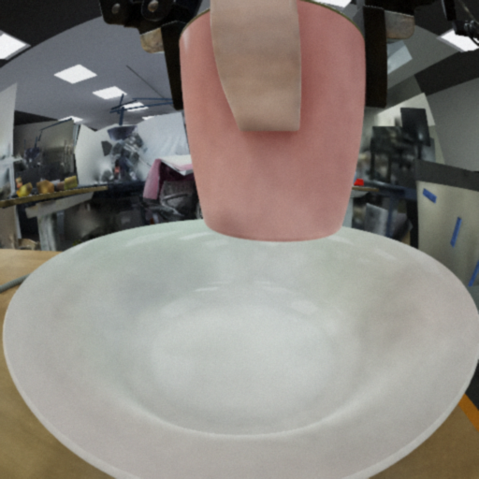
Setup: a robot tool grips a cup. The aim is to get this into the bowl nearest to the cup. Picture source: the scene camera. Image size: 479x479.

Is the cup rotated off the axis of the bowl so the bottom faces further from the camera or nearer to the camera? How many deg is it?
further, 3°
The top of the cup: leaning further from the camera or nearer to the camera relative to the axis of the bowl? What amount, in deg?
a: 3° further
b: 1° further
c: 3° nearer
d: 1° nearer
c
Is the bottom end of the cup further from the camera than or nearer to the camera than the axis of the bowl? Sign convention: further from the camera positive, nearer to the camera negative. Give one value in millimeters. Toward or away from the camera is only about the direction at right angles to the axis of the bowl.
1.5
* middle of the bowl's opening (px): (241, 252)
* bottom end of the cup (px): (273, 222)
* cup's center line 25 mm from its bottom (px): (274, 153)
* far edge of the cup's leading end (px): (269, 210)
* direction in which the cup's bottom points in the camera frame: [0.01, 0.95, 0.30]
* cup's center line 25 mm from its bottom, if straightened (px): (273, 153)
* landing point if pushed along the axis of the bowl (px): (272, 251)
